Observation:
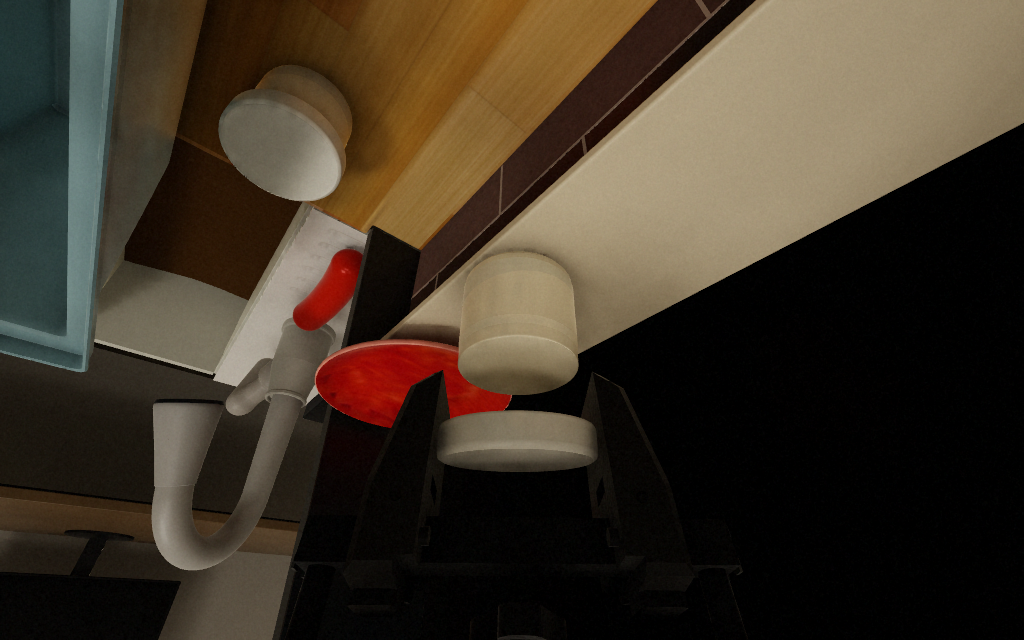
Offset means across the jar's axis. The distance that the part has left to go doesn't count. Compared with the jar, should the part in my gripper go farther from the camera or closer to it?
It should go farther from the camera.
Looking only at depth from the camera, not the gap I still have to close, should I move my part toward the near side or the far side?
Toward the far side.
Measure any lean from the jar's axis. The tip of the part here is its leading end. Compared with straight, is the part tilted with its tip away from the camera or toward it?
It's tilted with its tip toward the camera.
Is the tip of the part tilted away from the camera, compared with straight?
No
